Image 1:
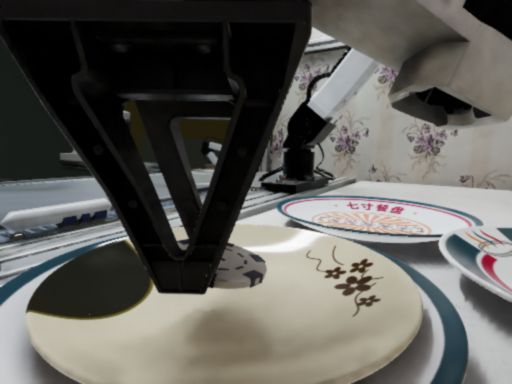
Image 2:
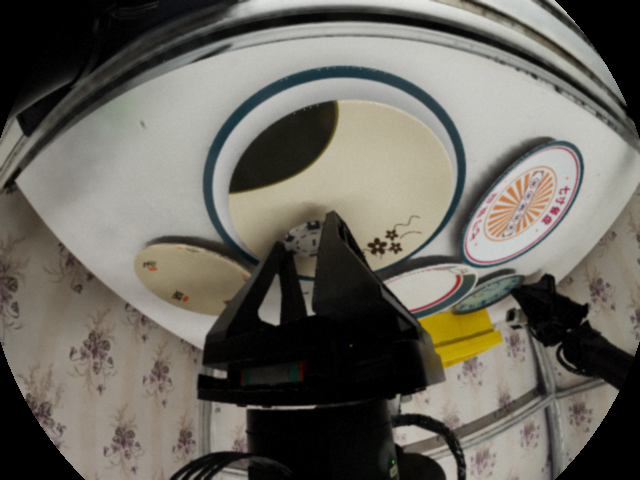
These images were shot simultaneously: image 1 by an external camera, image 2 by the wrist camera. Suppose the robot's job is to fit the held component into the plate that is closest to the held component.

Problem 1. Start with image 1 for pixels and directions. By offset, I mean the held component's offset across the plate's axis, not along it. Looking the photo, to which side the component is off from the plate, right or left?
Left

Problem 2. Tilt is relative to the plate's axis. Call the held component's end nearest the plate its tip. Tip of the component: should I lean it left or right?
Right.

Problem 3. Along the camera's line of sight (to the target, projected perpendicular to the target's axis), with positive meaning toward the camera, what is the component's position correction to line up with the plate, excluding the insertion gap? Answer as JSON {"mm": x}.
{"mm": -23.9}

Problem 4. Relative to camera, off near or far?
Near

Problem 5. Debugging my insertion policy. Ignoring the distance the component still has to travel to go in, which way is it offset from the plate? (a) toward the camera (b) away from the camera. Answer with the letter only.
a
